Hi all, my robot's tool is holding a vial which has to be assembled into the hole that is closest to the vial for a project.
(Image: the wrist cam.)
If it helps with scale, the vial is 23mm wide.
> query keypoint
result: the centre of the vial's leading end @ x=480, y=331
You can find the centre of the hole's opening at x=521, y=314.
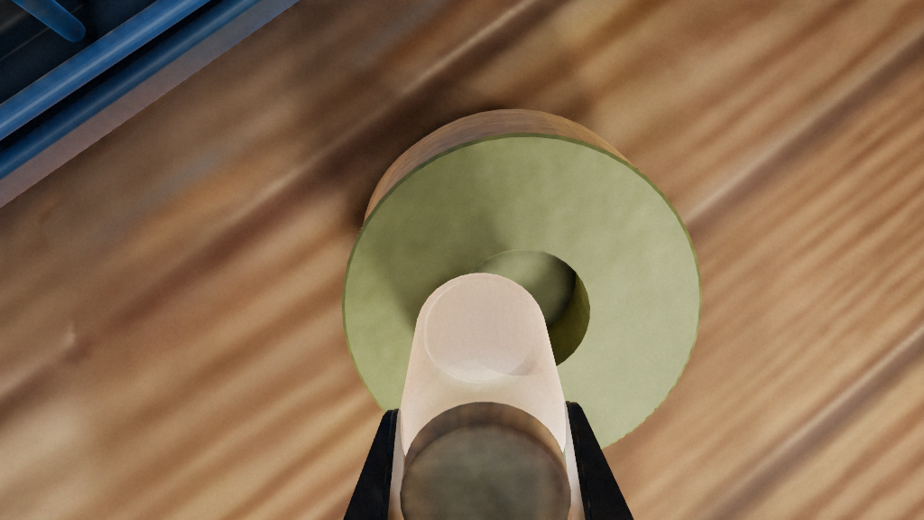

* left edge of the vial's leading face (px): x=417, y=338
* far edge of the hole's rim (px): x=528, y=375
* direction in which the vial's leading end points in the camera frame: [0.01, -0.29, 0.96]
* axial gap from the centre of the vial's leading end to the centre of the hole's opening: 0.28 cm
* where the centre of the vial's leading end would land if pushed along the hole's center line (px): x=480, y=325

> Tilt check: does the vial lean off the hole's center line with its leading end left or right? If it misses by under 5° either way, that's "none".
none

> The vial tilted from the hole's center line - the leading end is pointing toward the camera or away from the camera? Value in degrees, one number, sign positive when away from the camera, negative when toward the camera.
+1

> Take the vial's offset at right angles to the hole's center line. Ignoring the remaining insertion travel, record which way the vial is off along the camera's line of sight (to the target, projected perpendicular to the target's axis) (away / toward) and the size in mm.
Away, 1.2 mm

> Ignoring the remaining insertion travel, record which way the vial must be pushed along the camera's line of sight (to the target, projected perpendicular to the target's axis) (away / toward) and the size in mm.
Toward, 1.2 mm
